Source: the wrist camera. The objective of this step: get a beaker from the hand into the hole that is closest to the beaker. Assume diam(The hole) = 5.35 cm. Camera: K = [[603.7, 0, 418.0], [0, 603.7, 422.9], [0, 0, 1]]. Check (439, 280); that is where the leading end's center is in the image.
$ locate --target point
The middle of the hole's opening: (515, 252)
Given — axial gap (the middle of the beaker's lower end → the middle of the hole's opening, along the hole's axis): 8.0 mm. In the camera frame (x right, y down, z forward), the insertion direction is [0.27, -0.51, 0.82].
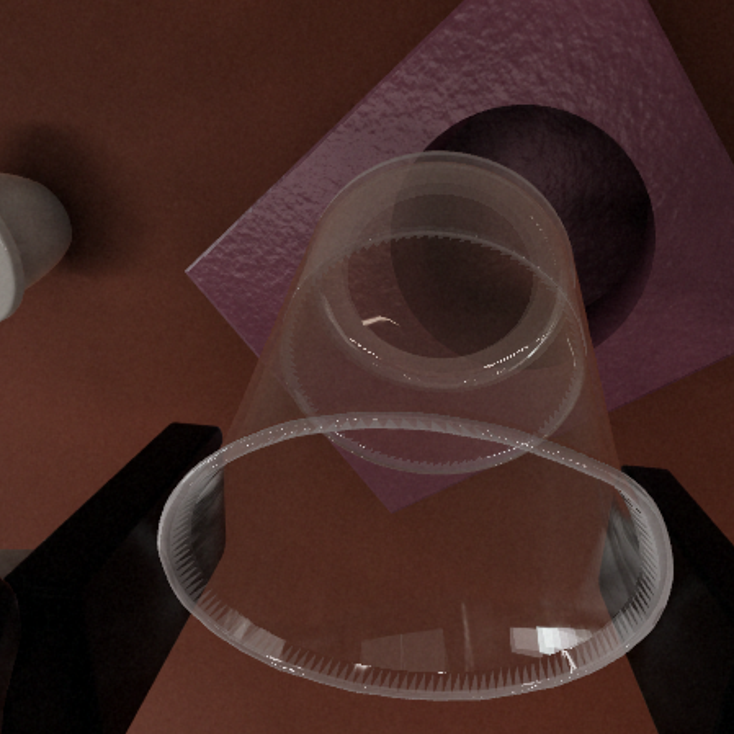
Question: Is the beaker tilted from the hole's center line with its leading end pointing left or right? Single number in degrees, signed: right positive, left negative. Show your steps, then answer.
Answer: Leading end at (439, 280)
50 mm back along its center line: (422, 462)
If it were straight, that would be at (351, 396)
The difference has a component of 65.4 px right
At about 6.93 px/mm, that's 65.4 / 6.93 = 9.4 mm
Its tail end leans asin(9.4 / 50) = 11° that way, so its leading end points left
Answer: -11
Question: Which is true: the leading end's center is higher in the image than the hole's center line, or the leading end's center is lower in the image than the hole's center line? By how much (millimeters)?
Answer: 4.5 mm lower
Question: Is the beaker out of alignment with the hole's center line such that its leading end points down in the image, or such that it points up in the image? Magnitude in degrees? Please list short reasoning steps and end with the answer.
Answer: Leading end at (439, 280)
50 mm back along its center line: (422, 462)
If it were straight, that would be at (351, 396)
The difference has a component of 63.5 px down in the image
At about 6.08 px/mm, that's 63.5 / 6.08 = 10.4 mm
Its tail end leans asin(10.4 / 50) = 12° that way, so its leading end points up in the image
Answer: 12° up
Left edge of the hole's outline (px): (390, 242)
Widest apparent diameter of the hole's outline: 267 px
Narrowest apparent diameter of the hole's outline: 262 px
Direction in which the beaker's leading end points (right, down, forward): [0.07, -0.69, 0.72]
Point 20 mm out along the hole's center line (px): (499, 283)
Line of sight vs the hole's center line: 17°
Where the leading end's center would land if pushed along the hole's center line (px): (448, 268)
